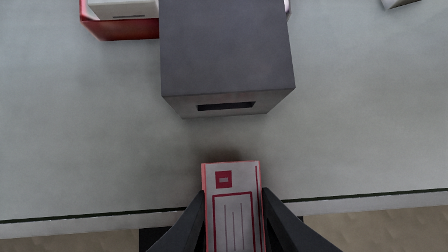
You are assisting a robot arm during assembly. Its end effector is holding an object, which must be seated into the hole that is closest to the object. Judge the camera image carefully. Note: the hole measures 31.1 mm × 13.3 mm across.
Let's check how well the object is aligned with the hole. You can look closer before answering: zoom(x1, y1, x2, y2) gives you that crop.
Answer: zoom(100, 2, 350, 252)
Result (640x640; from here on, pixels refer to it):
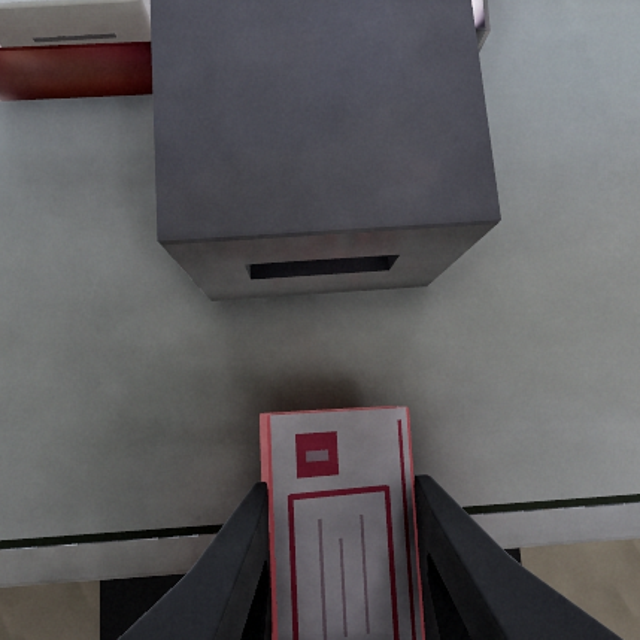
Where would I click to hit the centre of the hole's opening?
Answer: (321, 267)
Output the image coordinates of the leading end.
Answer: (332, 410)
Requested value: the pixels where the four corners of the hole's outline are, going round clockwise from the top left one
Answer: (244, 264), (400, 254), (389, 270), (250, 279)
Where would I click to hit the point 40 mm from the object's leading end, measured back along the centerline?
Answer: (342, 609)
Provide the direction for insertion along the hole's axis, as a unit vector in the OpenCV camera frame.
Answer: [-0.08, -0.99, 0.15]
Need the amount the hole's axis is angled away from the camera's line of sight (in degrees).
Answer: 76 degrees
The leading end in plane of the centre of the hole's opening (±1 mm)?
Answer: no
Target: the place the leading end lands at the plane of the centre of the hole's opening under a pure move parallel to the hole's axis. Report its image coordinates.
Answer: (321, 274)
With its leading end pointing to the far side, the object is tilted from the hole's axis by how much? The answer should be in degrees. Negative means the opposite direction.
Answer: -1
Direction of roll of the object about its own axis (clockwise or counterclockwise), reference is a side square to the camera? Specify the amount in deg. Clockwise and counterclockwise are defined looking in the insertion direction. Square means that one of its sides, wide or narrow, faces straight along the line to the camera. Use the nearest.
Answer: clockwise, 15 degrees
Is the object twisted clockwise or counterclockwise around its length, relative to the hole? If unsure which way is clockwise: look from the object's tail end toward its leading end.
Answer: clockwise
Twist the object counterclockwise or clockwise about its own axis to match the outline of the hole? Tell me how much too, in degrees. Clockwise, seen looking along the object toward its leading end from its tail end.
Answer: counterclockwise, 11 degrees
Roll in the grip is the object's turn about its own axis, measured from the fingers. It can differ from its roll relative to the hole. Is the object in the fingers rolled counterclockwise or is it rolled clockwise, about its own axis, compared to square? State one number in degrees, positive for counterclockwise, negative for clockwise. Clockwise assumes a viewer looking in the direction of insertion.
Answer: -15
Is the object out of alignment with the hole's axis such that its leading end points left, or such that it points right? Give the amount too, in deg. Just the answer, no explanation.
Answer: right, 2 degrees
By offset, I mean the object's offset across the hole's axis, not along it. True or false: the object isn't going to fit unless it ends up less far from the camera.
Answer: True
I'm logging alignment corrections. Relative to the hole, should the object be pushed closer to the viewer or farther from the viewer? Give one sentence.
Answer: It should be pushed closer to the viewer.
